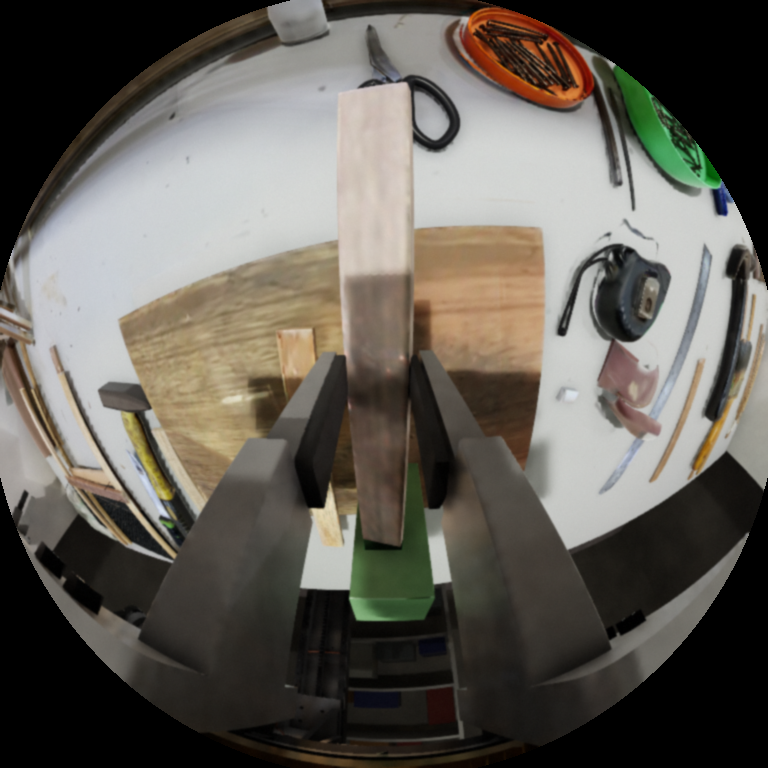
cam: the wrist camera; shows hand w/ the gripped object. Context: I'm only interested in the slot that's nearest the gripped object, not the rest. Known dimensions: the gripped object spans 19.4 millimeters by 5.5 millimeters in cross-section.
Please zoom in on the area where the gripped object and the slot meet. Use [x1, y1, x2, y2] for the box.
[320, 450, 440, 570]
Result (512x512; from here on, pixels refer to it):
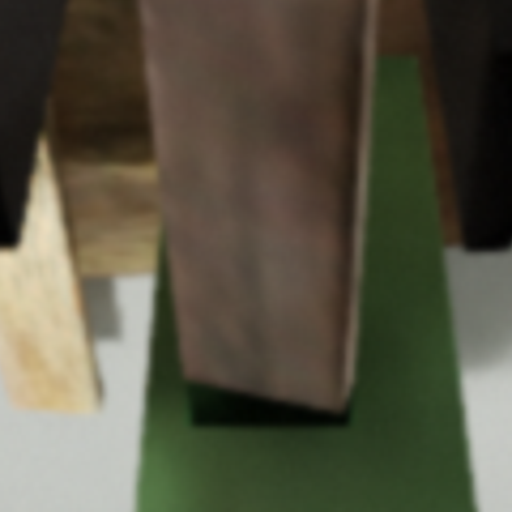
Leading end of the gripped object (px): (268, 379)
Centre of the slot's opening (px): (270, 405)
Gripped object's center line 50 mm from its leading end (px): (259, 90)
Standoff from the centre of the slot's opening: 3.5 mm
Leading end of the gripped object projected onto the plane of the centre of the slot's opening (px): (268, 393)
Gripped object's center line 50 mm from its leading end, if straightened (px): (267, 87)

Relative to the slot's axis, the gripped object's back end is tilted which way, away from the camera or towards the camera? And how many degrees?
0°

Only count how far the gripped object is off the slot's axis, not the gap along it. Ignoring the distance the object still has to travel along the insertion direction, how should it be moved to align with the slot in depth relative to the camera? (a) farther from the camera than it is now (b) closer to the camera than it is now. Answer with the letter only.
b

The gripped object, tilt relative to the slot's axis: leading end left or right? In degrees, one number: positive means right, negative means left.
1

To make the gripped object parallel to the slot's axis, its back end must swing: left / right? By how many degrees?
Right, 1°

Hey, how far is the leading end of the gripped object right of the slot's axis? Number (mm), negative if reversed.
-0.3

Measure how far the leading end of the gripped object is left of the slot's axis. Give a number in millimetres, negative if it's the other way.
0.3

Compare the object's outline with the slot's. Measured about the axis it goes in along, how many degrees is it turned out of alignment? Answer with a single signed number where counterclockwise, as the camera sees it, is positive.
-15 degrees
